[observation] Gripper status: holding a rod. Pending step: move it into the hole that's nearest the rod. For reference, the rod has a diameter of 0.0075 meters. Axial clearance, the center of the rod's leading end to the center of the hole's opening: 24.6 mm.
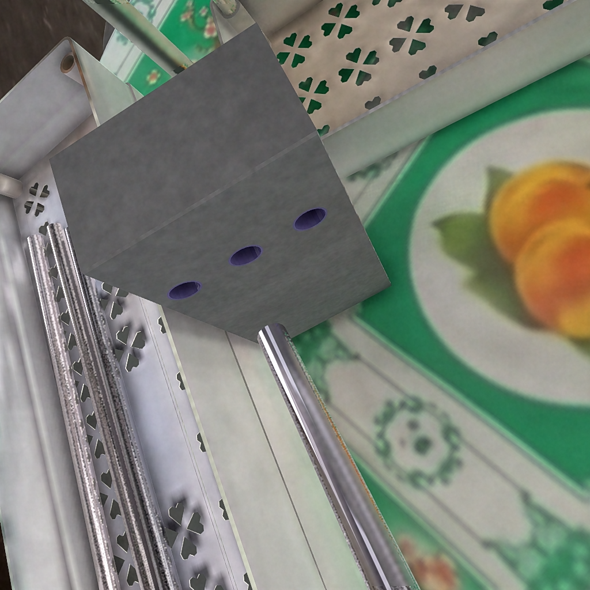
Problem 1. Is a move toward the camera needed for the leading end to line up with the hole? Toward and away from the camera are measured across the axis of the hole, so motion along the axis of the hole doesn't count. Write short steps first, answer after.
Leading end at [271, 334], hole at [245, 255]
Gap along the axis ≈ 24.6 mm
Pushed straight in, it lands at [237, 253]
Its miss has a component of 5.9 px toward the camera
Scale that way ≈ 1.74 px/mm
Offset = 5.9 / 1.74 = 3.4 mm
Final answer: no
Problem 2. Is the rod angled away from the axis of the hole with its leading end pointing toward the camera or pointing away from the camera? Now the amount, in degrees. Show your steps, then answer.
If it were straight, the rod would be seen about 72° from end-on
It's seen about 48° from end-on
Its back end leans 72 - 48 = 24° toward the camera, so its leading end points away from the camera
Final answer: 24° away
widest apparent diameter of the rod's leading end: 30 px
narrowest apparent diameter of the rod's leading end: 20 px
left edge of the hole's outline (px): [230, 262]
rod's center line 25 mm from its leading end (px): [309, 414]
